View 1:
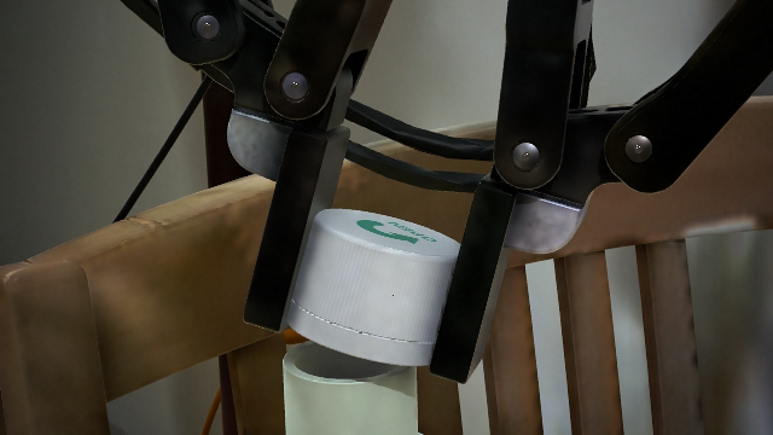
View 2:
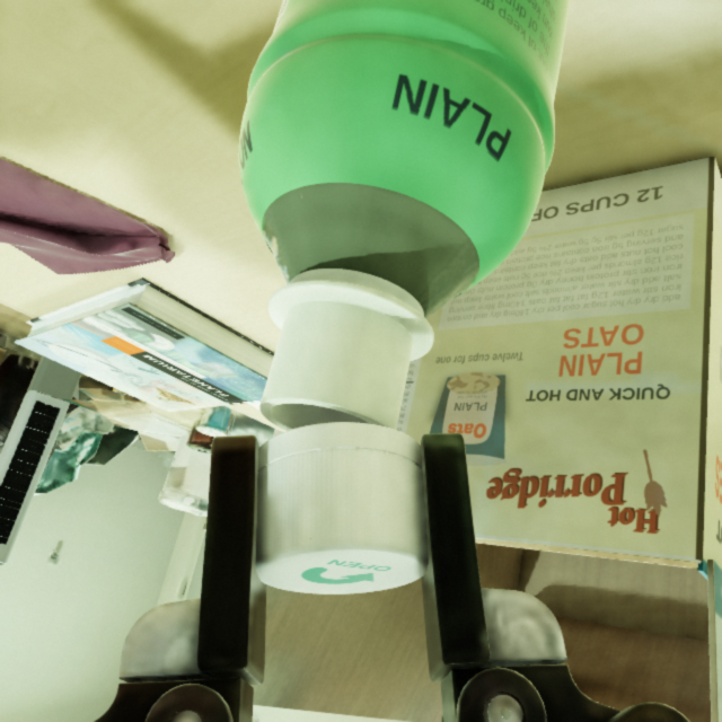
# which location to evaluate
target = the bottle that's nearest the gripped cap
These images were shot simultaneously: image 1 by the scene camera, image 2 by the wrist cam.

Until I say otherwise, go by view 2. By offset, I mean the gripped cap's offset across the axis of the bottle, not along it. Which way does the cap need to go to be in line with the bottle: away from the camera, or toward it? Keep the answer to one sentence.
It needs to go toward the camera.

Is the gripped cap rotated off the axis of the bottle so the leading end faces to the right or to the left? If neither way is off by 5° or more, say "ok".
left

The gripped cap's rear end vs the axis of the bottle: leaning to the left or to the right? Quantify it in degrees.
13° right

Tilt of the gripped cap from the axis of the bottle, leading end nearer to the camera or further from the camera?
further
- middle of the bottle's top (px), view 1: (349, 357)
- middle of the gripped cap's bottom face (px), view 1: (364, 337)
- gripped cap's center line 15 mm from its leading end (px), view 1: (384, 261)
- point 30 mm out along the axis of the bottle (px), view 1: (344, 205)
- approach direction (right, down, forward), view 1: [0.03, 0.95, 0.30]
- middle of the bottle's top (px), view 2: (326, 426)
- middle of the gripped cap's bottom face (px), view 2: (339, 459)
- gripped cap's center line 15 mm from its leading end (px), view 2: (341, 540)
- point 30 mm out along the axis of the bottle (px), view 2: (285, 595)
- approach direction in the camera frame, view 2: [0.21, -0.90, 0.37]
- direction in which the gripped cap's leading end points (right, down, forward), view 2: [-0.03, -0.85, 0.52]
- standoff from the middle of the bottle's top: 5 mm
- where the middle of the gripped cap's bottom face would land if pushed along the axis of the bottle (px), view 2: (345, 433)
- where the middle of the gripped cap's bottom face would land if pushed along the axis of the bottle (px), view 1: (365, 362)
